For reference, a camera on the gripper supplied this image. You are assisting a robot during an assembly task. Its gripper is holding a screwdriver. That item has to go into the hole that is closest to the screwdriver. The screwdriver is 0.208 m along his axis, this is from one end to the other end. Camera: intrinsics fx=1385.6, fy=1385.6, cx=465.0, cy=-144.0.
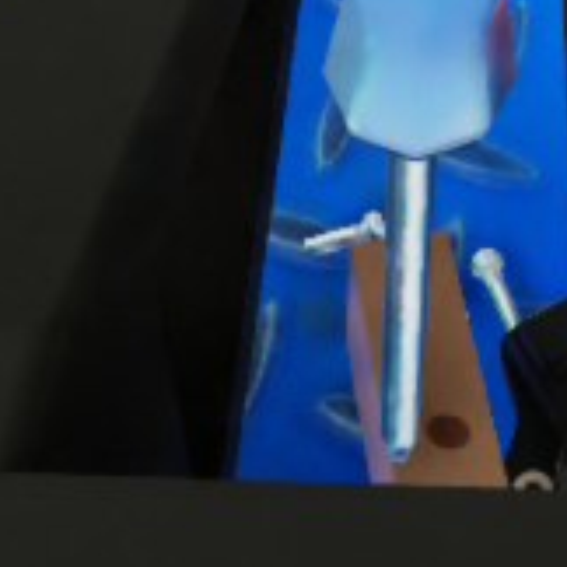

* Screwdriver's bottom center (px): (398, 456)
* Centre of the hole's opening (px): (448, 431)
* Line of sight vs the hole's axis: 23°
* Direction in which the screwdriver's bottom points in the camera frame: [-0.06, 0.71, 0.70]
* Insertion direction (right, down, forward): [-0.07, 0.71, 0.70]
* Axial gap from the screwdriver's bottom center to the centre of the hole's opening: 0.1 mm
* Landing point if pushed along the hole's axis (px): (398, 456)
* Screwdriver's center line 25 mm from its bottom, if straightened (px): (404, 386)

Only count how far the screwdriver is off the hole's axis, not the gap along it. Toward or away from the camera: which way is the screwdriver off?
Toward the camera

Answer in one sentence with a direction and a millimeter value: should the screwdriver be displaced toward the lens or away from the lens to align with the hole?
It should be displaced 4.9 mm away from the lens.

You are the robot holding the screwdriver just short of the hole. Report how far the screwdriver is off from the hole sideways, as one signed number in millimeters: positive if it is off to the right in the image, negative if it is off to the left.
-7.4 mm

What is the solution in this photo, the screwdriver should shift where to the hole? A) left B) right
B
